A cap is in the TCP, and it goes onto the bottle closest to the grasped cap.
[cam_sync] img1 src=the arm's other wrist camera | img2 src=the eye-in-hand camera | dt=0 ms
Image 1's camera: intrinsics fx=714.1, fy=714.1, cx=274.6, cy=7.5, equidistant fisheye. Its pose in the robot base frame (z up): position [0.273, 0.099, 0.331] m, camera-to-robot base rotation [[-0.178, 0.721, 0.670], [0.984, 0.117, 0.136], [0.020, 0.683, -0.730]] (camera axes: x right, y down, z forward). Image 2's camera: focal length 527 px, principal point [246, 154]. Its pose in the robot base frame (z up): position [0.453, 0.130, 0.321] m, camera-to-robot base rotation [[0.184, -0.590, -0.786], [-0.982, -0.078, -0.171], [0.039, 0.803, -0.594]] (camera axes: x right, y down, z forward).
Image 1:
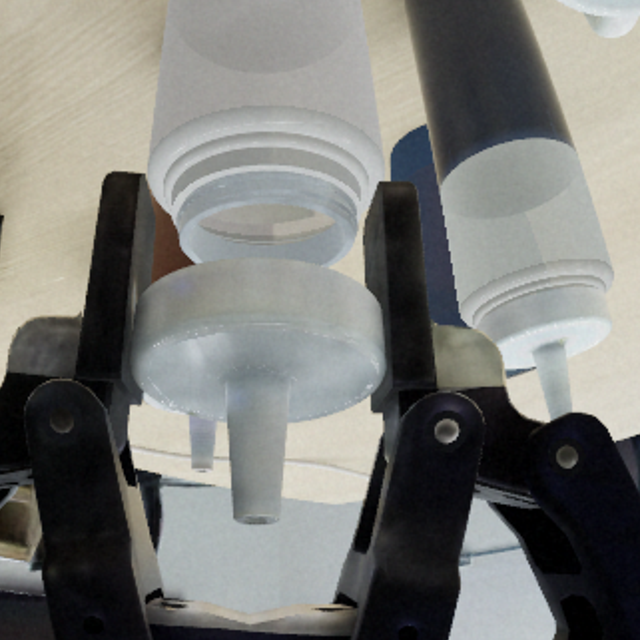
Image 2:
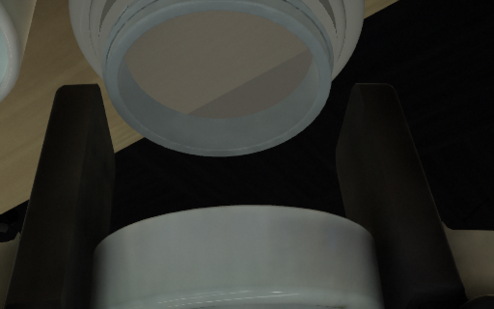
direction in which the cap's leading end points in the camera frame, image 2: [-0.05, -0.88, 0.48]
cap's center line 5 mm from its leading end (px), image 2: [236, 292]
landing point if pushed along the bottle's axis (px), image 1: [257, 212]

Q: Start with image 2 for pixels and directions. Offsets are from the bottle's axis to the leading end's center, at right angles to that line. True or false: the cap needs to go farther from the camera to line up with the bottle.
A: False

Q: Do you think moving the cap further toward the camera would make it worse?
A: No

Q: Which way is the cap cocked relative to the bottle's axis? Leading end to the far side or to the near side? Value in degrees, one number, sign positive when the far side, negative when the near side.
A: -8.0

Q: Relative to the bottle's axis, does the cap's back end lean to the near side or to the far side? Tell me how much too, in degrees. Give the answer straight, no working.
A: 8.0° to the far side
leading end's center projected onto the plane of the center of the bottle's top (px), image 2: [232, 141]
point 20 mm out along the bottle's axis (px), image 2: [221, 205]
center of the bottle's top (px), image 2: [219, 91]
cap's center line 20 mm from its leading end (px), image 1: [257, 436]
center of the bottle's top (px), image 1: [267, 244]
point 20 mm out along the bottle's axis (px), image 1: [268, 340]
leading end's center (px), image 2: [235, 257]

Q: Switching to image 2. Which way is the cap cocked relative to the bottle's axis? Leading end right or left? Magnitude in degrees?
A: 0.9° left
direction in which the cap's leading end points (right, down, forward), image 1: [-0.01, -0.58, 0.82]
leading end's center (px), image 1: [258, 324]
